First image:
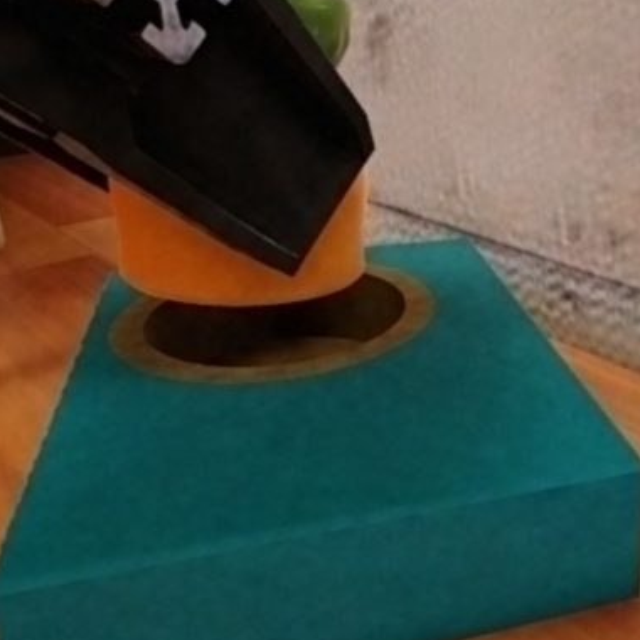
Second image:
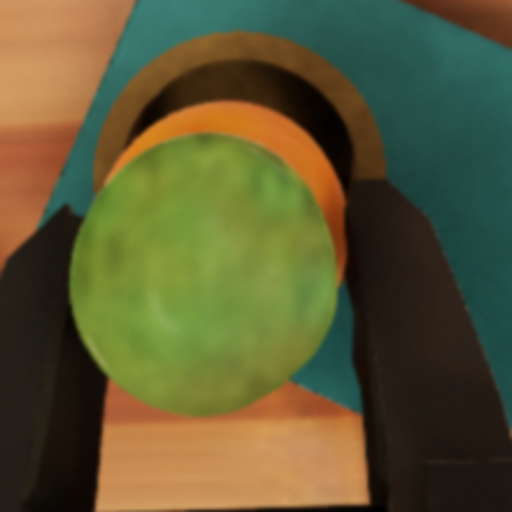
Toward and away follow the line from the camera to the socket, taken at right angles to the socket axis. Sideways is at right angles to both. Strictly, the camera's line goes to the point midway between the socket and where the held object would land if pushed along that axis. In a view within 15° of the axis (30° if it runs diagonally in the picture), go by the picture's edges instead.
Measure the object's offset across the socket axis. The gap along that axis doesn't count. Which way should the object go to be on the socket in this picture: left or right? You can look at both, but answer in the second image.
right

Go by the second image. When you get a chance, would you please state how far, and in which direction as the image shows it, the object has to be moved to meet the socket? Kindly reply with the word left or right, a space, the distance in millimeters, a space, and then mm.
right 1.0 mm

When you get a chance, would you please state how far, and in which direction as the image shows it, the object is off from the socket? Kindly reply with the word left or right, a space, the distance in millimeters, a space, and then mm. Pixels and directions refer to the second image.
left 1.0 mm

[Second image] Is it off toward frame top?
No

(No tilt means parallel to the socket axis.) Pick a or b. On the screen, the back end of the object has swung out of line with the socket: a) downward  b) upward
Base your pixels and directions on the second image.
b
